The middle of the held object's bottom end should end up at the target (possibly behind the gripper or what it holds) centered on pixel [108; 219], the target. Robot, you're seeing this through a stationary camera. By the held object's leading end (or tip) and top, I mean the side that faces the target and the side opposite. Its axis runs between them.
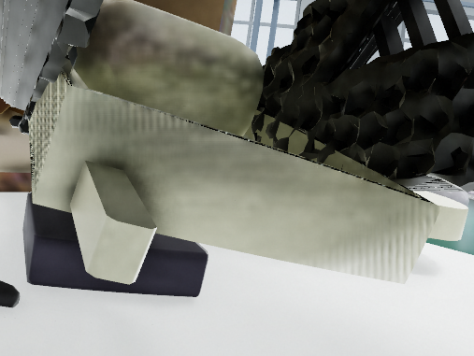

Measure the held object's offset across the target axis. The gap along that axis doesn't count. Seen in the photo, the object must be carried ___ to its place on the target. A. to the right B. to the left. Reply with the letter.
B
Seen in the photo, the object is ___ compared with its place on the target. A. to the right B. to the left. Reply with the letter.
A
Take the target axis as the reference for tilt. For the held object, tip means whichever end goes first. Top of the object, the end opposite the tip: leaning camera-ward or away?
Camera-ward
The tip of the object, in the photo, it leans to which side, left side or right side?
left
